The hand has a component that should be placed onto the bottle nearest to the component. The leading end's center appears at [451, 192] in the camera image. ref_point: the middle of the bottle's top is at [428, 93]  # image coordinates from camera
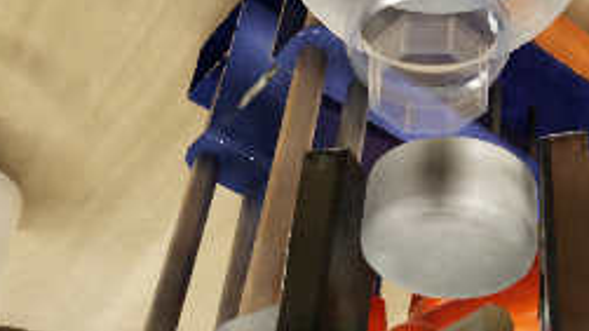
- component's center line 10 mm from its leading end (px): [448, 247]
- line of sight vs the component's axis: 53.5 degrees
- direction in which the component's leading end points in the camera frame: [0.10, -0.79, 0.60]
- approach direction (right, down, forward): [0.06, -0.75, 0.66]
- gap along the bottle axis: 22.4 mm
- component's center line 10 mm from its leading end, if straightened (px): [450, 244]
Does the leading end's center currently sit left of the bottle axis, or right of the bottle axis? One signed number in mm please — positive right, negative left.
4.2
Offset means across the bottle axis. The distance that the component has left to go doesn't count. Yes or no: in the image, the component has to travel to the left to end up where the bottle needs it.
Yes
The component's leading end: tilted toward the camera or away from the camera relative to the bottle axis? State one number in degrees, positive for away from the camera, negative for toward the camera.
-4.0
